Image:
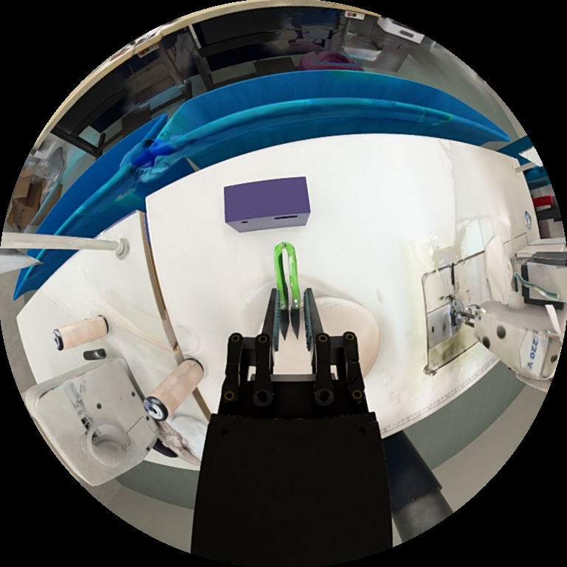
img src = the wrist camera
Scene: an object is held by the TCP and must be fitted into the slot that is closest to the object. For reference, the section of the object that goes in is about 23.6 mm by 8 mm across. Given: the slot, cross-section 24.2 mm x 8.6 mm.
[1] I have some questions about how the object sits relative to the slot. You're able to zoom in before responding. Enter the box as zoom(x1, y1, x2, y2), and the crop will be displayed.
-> zoom(200, 170, 370, 340)
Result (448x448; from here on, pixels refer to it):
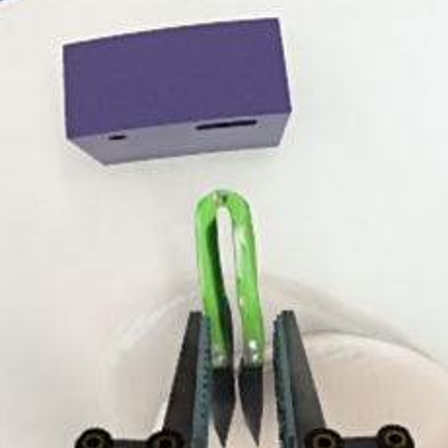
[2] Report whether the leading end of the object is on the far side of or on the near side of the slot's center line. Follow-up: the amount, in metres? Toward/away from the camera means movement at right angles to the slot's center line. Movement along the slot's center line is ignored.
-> Hard to tell from this view: probably between 0.0070 m to the near side and 0.0060 m to the far side. I'd look again from closer, or from another side.
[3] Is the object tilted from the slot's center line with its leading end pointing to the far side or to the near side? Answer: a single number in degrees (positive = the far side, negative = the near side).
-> 0
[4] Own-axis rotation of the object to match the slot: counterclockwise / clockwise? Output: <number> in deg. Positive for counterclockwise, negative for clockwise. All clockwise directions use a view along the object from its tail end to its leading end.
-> +2
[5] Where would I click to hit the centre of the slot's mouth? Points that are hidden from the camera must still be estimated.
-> (226, 124)
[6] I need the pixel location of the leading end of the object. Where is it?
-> (219, 190)
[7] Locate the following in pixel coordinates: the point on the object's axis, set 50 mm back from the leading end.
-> (232, 317)
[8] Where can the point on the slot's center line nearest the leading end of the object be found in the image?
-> (232, 188)
